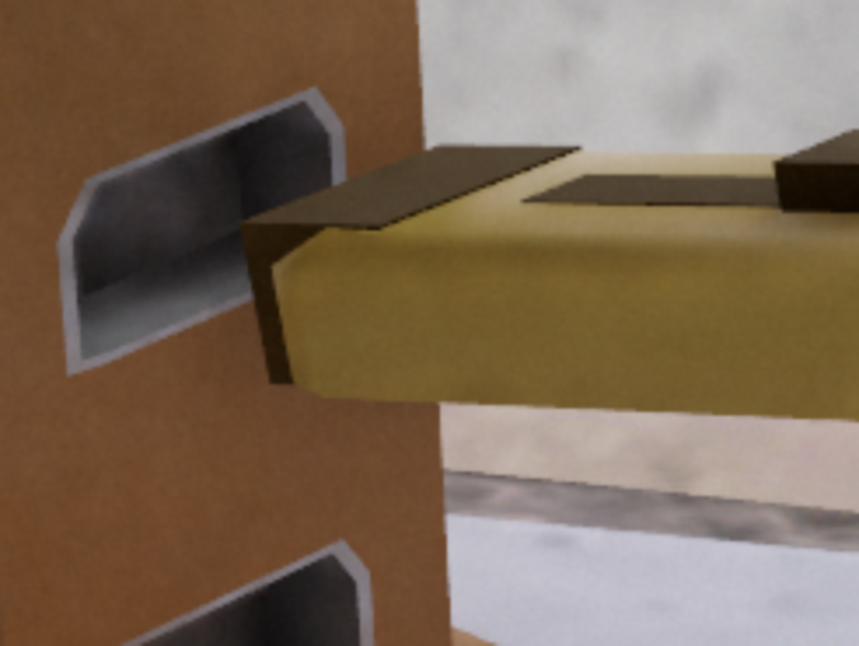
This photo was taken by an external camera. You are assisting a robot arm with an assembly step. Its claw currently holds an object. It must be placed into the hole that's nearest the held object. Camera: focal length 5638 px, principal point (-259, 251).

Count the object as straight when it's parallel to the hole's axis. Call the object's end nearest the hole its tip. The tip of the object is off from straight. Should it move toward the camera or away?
toward
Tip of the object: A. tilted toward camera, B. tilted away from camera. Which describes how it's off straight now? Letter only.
B
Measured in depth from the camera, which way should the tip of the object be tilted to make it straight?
Toward the camera
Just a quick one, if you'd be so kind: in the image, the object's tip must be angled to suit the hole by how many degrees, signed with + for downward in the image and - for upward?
-9°
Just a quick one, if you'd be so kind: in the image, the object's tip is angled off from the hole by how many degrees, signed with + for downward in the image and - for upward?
+9°
